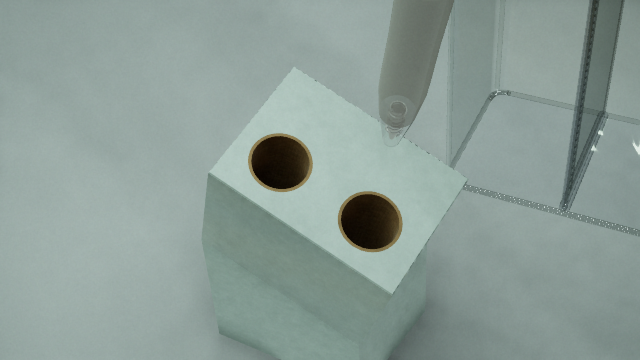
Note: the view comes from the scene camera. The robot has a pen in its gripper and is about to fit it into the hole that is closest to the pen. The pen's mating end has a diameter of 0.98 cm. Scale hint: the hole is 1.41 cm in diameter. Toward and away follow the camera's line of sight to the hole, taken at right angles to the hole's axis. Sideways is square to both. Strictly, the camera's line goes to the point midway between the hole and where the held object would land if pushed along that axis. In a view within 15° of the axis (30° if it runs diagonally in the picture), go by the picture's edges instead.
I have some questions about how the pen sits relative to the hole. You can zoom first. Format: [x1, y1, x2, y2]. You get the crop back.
[260, 60, 520, 320]
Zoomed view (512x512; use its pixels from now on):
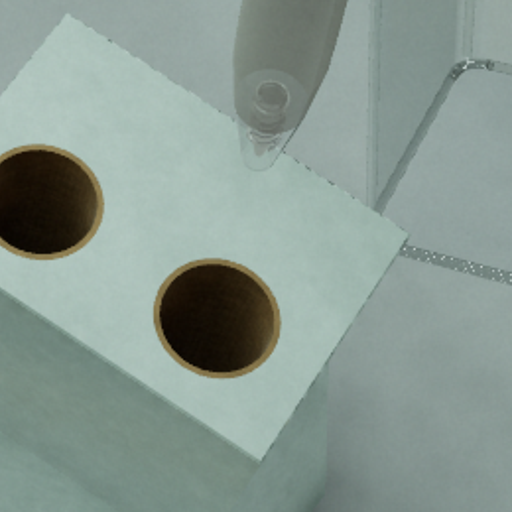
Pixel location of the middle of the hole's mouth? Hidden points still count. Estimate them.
(217, 317)
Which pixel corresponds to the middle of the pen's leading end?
(257, 159)
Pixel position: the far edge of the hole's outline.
(239, 270)
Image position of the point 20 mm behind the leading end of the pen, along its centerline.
(280, 60)
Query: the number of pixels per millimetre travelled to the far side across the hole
7.5
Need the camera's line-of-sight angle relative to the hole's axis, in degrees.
24.6°
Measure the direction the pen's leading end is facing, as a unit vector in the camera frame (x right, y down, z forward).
[-0.05, 0.46, 0.89]
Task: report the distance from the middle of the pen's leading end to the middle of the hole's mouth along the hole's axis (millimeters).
29.0 mm
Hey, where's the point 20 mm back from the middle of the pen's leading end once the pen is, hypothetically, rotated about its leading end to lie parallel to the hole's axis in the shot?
(298, 70)
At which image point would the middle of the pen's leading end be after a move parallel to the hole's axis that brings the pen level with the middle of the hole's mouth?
(209, 264)
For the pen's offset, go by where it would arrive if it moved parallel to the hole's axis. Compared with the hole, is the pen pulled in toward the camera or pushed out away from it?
Pushed out
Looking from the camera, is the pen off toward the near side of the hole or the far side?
Far side
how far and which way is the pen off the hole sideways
3.7 mm left
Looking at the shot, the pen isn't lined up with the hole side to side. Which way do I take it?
Right
